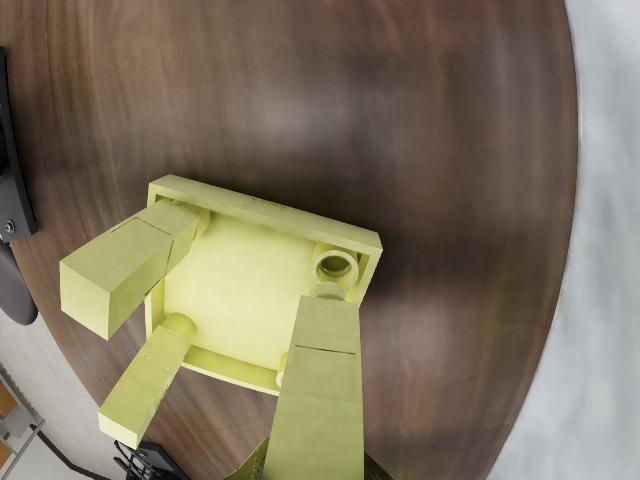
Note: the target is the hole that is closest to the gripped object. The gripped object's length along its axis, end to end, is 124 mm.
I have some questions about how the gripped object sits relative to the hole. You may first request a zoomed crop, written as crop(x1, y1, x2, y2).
crop(190, 250, 380, 440)
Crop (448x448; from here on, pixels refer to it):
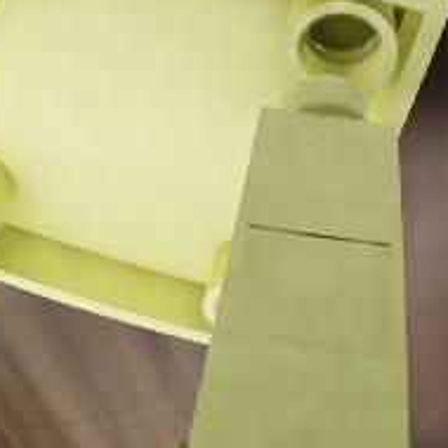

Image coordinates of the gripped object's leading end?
(325, 105)

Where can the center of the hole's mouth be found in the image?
(340, 52)

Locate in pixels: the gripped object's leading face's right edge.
(366, 107)

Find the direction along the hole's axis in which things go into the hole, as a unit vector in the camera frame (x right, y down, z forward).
[0.05, -0.38, 0.92]

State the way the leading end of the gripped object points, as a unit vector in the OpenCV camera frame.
[0.07, -0.41, 0.91]

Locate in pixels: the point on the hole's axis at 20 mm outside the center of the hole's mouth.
(339, 89)

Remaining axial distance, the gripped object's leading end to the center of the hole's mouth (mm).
23.2 mm

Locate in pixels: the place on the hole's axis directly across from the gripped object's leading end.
(339, 96)

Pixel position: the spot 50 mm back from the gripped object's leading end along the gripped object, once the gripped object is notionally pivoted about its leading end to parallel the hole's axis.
(317, 238)

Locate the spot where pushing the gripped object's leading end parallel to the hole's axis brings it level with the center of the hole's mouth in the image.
(328, 61)

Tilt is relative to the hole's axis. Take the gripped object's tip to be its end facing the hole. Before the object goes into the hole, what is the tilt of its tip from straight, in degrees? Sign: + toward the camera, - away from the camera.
+2°

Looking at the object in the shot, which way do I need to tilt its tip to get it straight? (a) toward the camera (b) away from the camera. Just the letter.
b

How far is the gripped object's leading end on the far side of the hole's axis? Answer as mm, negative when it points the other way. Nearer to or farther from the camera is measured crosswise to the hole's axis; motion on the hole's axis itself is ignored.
3.1

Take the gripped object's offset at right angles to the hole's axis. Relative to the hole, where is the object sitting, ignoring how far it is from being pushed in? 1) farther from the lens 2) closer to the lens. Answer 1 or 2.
1
